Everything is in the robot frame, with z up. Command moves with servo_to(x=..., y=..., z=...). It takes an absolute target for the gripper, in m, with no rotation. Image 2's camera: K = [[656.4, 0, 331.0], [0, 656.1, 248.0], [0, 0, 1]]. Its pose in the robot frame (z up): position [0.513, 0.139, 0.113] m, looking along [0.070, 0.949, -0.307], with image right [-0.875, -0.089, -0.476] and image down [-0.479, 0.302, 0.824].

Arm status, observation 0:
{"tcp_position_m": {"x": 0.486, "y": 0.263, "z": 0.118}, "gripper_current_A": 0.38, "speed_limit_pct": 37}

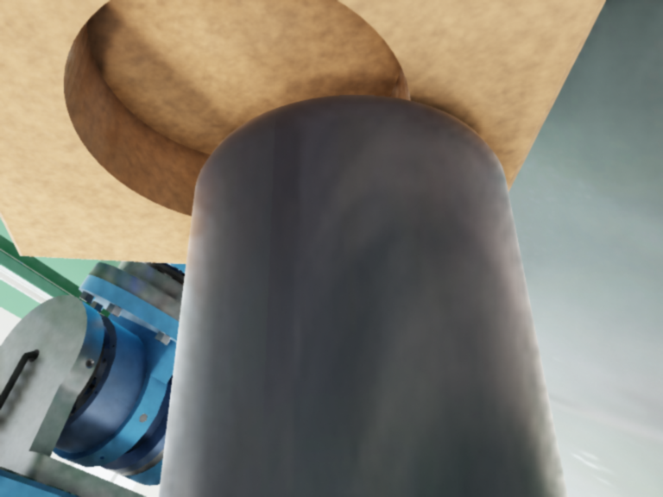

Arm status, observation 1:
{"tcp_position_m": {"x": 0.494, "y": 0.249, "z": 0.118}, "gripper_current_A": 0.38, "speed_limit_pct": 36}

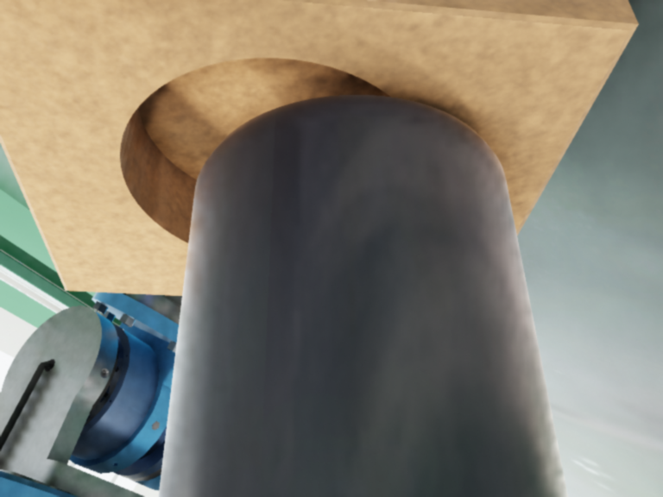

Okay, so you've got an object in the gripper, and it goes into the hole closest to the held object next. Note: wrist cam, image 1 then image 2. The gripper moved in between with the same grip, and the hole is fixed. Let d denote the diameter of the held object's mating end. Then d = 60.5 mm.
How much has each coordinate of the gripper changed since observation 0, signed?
{"x": 0.008, "y": -0.014, "z": 0.000}
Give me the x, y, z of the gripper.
{"x": 0.494, "y": 0.249, "z": 0.118}
